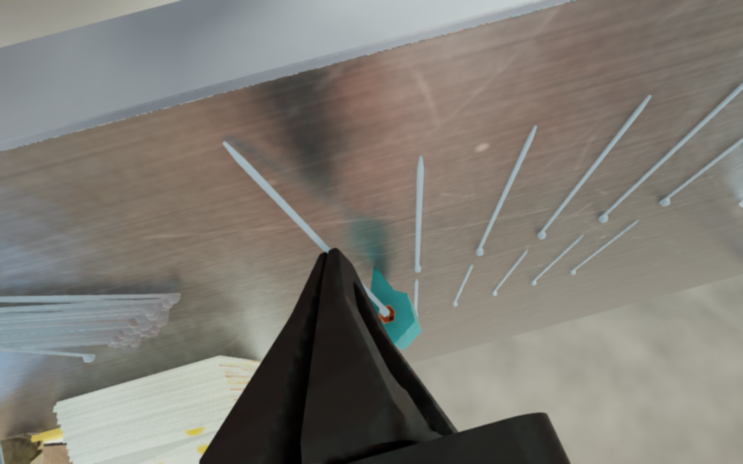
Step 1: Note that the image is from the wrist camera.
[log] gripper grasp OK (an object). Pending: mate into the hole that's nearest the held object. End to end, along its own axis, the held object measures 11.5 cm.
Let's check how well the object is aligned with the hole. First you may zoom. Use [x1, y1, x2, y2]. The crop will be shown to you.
[330, 260, 430, 360]
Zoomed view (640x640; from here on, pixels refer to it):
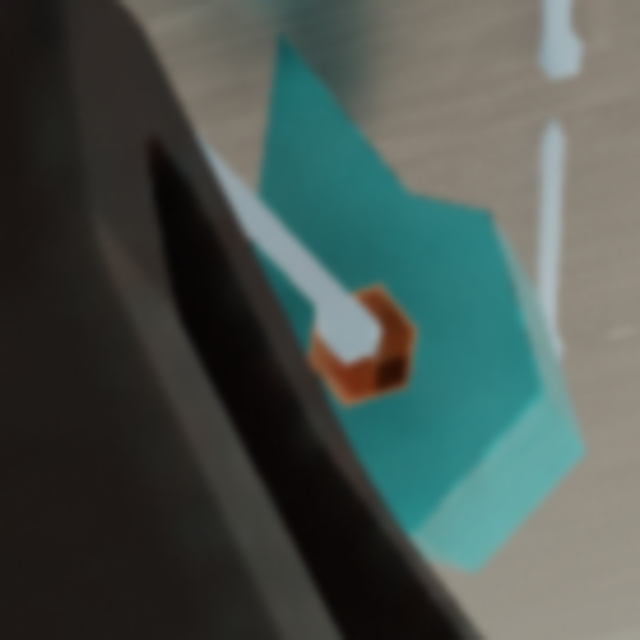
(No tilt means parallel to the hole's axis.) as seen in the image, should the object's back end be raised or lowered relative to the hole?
it should be lowered.
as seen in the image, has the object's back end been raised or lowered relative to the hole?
it's been raised.
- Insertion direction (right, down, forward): [0.23, 0.40, 0.89]
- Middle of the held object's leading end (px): (362, 342)
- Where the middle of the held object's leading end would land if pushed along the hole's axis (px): (390, 371)
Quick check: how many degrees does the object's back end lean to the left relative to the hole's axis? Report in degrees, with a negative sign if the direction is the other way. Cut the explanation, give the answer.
12
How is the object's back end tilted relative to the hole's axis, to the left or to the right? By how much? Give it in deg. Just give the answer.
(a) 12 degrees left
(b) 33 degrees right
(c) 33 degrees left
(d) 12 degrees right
a
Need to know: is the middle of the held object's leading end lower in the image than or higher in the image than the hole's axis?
Lower
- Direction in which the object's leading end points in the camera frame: [0.41, 0.57, 0.71]
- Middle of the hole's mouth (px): (362, 344)
